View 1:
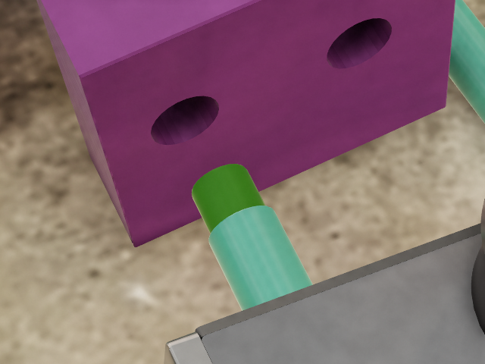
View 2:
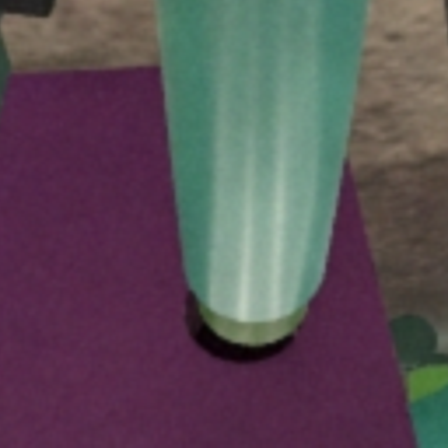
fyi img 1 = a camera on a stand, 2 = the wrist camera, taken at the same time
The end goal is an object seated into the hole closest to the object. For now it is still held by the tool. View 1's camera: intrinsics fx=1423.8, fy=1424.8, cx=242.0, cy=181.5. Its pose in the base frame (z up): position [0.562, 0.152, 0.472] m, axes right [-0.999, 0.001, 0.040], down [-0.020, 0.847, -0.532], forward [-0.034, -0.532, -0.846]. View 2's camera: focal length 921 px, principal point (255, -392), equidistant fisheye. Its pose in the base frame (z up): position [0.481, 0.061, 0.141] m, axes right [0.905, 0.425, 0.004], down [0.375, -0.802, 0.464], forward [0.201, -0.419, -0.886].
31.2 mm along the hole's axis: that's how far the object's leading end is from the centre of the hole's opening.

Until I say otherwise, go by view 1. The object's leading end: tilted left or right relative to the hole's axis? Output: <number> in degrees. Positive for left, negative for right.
-1
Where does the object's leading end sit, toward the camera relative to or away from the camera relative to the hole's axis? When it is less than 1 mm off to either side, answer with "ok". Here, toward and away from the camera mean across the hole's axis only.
Toward
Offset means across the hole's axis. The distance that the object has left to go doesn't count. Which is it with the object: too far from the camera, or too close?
Too close to the camera, 8.3 mm.
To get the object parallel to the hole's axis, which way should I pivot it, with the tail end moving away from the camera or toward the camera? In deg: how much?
Toward, 2°
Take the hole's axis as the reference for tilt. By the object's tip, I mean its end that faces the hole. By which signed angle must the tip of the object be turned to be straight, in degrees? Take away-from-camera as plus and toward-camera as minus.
+2°
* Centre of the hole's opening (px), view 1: (185, 120)
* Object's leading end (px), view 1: (218, 181)
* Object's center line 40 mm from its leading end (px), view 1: (270, 283)
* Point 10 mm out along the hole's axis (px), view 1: (197, 143)
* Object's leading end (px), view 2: (253, 299)
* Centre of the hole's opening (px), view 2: (243, 310)
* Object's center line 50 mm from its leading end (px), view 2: (256, 175)
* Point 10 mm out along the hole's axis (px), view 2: (243, 296)
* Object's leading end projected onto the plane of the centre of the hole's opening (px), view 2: (253, 343)
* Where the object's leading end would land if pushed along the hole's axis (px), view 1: (179, 109)
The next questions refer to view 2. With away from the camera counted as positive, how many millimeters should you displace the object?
8.1 mm
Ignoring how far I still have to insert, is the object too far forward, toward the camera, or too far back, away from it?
It's too far forward.
